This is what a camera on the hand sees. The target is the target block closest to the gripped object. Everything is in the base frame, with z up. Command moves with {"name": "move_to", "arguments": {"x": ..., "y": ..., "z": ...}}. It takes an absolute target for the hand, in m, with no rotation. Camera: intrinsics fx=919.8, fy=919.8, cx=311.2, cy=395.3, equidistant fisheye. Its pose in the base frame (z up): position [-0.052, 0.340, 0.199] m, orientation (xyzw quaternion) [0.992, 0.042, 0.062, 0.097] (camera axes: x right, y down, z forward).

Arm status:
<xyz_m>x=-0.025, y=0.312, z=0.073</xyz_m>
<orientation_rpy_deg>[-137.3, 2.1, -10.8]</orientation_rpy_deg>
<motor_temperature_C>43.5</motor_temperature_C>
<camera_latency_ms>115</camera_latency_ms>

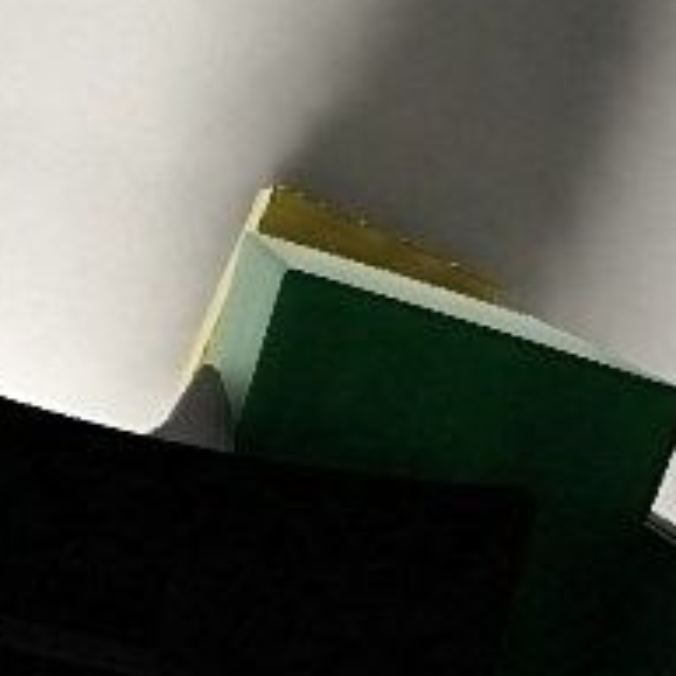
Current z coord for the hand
0.073 m
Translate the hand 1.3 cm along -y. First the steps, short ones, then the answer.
Now at x=-0.025, y=0.312, z=0.073
Move by x=0.000, y=-0.013, z=0.000
x: -0.025 + 0.000 = -0.025
y: 0.312 - 0.013 = 0.299
z: 0.073 + 0.000 = 0.073
So: {"name": "move_to", "arguments": {"x": -0.025, "y": 0.299, "z": 0.073}}
